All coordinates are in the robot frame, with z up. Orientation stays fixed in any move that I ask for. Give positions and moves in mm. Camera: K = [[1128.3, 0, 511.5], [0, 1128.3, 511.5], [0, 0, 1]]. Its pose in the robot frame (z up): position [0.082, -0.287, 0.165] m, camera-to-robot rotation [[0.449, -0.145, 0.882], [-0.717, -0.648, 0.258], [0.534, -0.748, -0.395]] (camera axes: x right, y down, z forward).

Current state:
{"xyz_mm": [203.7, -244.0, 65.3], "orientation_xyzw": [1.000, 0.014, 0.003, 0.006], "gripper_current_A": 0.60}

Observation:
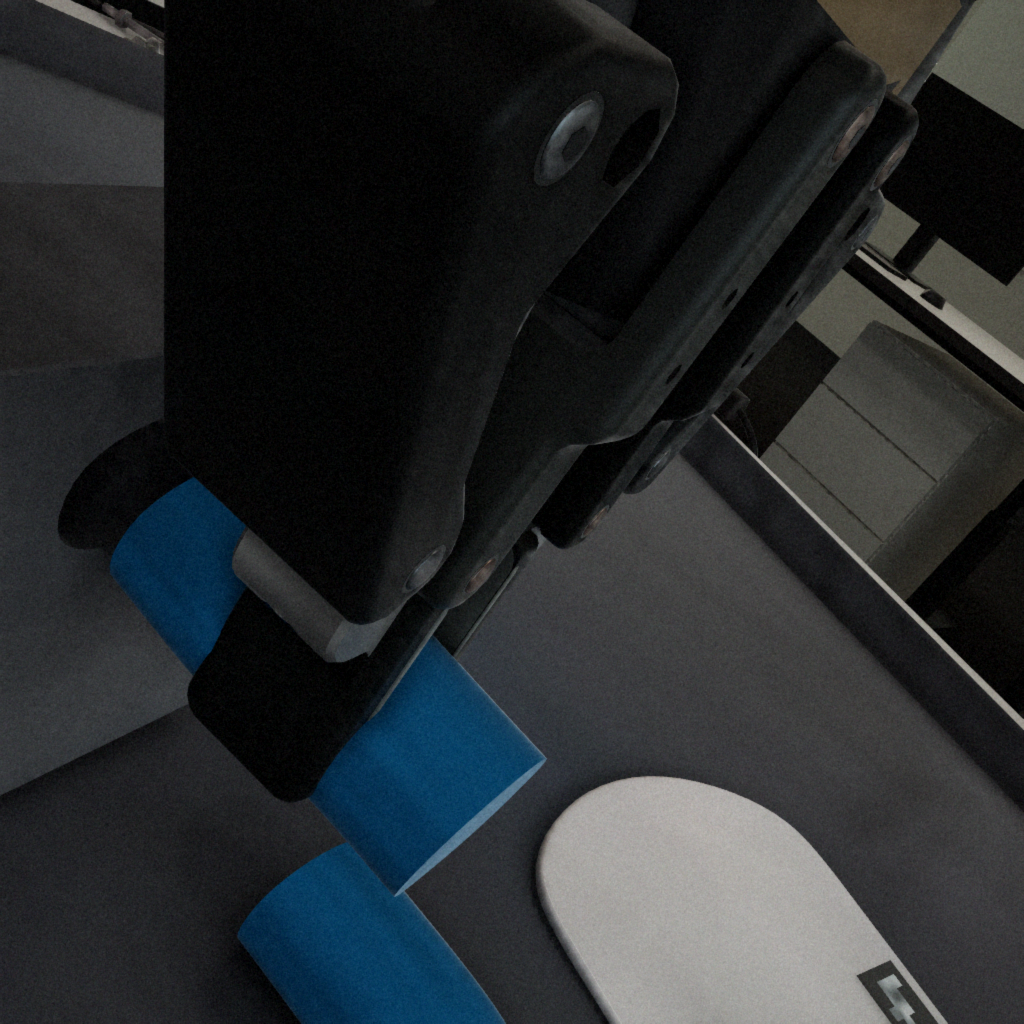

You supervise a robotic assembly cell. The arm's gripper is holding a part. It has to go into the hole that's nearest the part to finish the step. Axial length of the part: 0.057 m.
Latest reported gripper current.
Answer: 0.60 A
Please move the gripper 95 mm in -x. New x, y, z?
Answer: [108.7, -244.0, 65.3]
